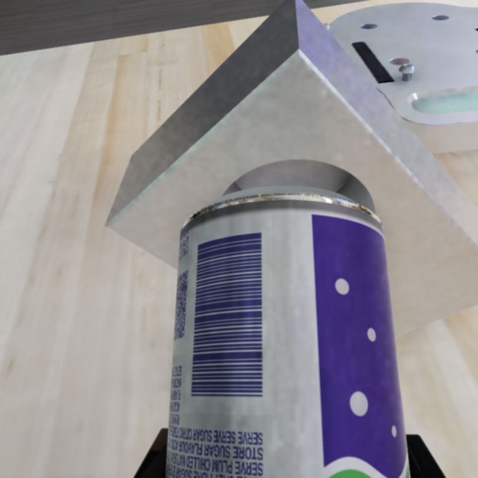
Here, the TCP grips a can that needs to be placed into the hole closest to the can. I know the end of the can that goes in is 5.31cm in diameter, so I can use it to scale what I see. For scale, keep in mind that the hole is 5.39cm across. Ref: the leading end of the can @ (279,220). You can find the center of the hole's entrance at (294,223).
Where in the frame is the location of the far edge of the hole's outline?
(294,273)
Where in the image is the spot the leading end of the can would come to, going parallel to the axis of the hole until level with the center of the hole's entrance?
(279,170)
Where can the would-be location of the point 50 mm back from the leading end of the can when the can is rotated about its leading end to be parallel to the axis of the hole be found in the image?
(280,400)
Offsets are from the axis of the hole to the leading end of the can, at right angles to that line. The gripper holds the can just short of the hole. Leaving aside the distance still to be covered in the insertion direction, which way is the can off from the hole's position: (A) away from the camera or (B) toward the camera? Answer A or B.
B
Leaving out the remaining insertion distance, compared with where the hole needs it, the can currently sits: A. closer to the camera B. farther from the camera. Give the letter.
A
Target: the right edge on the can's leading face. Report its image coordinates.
(366,218)
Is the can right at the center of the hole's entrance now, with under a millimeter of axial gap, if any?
no
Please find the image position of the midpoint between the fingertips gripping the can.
(285,460)
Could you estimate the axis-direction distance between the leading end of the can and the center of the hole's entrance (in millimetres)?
22.5 mm
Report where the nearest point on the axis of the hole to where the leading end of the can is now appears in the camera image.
(295,274)
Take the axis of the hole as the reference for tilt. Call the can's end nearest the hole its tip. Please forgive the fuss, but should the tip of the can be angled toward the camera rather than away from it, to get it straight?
No
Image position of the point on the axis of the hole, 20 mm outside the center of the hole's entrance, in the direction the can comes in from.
(295,268)
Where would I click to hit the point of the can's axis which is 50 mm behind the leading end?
(283,419)
